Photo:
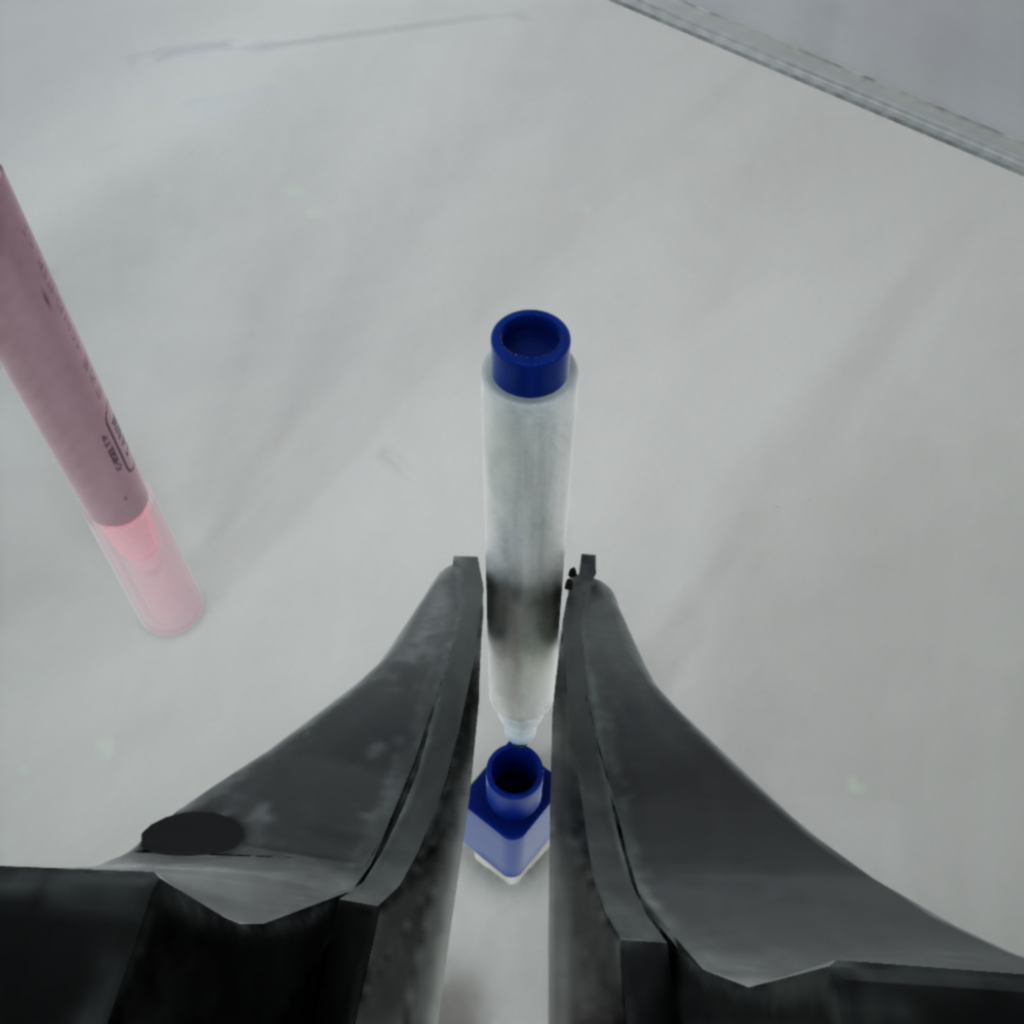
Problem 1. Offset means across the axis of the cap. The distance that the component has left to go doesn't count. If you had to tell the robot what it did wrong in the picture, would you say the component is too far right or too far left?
I'd say it's too far right.
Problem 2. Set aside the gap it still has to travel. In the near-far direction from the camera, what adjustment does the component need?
Move it nearer the camera.
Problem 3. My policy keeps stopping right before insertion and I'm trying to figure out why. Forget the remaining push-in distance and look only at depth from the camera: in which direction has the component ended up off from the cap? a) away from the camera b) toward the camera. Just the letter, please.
a
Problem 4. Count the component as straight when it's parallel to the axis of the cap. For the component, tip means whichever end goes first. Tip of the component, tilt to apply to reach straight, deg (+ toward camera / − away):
-4°
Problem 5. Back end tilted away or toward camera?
away
